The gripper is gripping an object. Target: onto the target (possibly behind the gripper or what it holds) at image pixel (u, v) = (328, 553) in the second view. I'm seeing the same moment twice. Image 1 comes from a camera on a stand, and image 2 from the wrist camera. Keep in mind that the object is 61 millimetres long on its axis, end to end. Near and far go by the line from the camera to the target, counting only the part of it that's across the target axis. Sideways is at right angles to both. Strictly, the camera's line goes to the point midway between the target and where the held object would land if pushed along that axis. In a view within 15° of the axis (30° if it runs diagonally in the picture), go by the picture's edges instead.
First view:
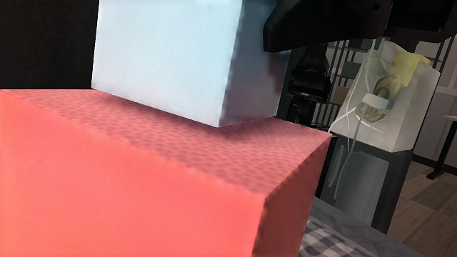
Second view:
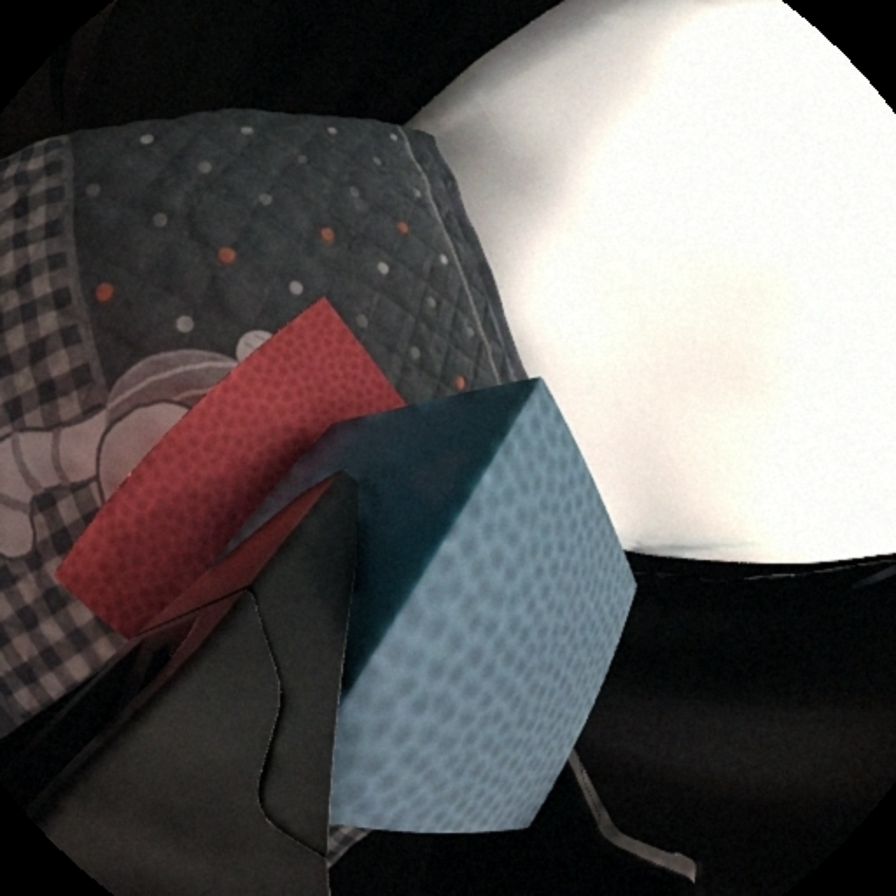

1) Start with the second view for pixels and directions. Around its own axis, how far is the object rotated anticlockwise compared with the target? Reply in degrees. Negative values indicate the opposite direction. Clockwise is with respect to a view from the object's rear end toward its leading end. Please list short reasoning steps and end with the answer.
Across its leading end, its midline runs from (274, 675) to (399, 498)
Matched to the target, that would run from (274, 675) to (399, 498)
So it's rolled about 0°
Final answer: 0

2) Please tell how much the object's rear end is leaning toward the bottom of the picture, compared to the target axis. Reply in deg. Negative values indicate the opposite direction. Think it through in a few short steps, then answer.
Leading end at (338, 584)
50 mm back along its center line: (489, 647)
If it were straight, that would be at (490, 642)
The difference has a component of 5.0 px toward the bottom of the picture
At about 5.96 px/mm, that's 5.0 / 5.96 = 0.8 mm
Its rear end leans asin(0.8 / 50) = 1° that way, so its leading end points toward the top of the picture
Final answer: +1

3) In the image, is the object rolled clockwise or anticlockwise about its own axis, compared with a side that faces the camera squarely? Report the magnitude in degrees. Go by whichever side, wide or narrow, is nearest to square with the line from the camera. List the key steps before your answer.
Across its leading end, its midline runs from (274, 675) to (399, 498)
Square to the camera, that would run from (293, 683) to (385, 486)
So it's rolled about 11° clockwise
Final answer: clockwise, 11 degrees

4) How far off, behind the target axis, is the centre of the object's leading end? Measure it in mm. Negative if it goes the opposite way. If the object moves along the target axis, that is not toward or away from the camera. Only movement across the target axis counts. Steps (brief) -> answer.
The second view: leading end at (338, 584), target at (328, 553)
The first view: leading end at (193, 103), target at (196, 115)
Let g be the gap along the axis, d the offset away from the second view's camera, and s the offset downward in the second view
s ≈ 6.7 mm
In the second view it looks 4.9 mm out along the axis: 0.47 g + 0.88 d - 0.06 s = 4.9
In the first view it looks 4.8 mm out along the axis: 0.98 g + 0.05 d + 0.2 s = 4.8
Solving: g = 3.3 mm, d = 4.3 mm
Final answer: +4.3

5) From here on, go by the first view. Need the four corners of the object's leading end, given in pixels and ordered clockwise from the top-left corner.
(90, 88), (180, 90), (276, 116), (217, 129)

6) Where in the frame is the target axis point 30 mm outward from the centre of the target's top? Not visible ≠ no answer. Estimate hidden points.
(209, 43)

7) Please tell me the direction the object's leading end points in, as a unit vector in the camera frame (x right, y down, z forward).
[-0.20, 0.96, 0.21]

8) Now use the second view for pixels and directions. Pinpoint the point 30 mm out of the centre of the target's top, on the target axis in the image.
(397, 575)

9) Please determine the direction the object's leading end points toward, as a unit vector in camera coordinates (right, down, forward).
[-0.70, 0.06, 0.71]

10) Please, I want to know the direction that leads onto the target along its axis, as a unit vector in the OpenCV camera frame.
[-0.70, 0.07, 0.71]

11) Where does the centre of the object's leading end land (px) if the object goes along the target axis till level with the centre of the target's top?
(332, 581)

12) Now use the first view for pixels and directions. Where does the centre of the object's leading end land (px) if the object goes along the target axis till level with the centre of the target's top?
(192, 111)
